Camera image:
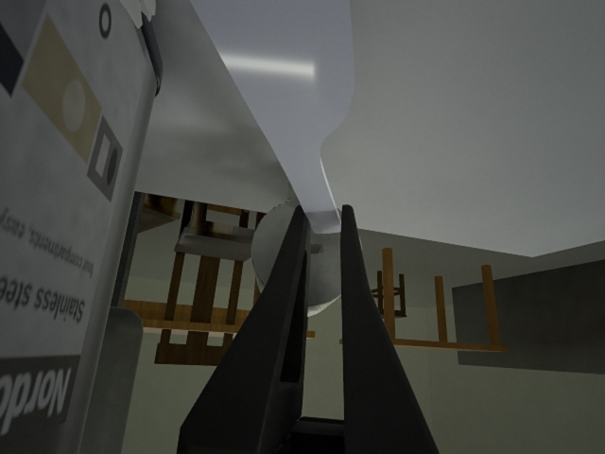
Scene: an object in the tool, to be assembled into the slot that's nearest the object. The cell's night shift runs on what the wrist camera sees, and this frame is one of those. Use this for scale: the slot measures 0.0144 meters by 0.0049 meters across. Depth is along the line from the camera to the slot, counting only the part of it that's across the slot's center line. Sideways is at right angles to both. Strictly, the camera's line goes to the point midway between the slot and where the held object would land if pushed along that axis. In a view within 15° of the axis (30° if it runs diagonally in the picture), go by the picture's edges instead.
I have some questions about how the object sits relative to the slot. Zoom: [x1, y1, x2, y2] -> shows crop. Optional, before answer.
[260, 160, 390, 290]
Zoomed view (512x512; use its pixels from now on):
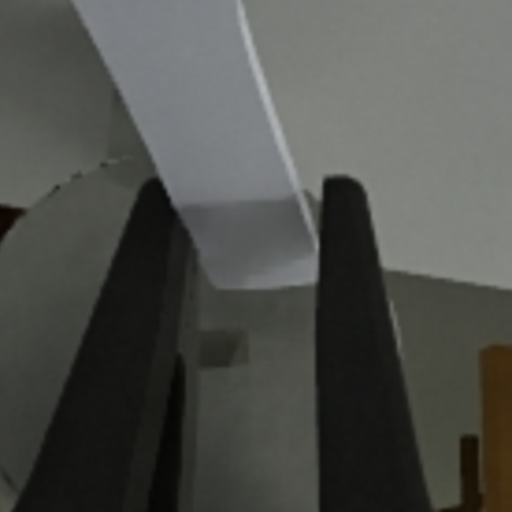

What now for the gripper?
Swing the object's back end 9° right and 9° to the far side, pivoting on its leading end. Move the object 5.8 mm left and 8.9 mm to the near side. Then push it straight in.

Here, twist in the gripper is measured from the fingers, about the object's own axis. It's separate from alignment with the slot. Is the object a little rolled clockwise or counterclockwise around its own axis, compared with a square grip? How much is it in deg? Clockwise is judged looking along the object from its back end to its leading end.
5° counterclockwise

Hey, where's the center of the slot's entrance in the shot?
[186, 350]

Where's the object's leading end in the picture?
[269, 280]

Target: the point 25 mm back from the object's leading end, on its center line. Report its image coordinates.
[253, 221]

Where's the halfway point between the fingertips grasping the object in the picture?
[257, 197]

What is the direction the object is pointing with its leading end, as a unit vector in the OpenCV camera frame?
[0.13, 0.23, 0.96]

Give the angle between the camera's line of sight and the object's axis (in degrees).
13

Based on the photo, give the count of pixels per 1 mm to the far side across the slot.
8.4

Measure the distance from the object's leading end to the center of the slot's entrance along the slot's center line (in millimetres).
7.6

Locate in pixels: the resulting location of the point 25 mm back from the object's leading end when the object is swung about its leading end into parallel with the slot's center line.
[308, 198]

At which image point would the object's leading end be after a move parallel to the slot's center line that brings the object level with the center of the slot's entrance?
[260, 301]

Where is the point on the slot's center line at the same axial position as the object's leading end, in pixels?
[192, 331]

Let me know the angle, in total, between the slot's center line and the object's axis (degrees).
13
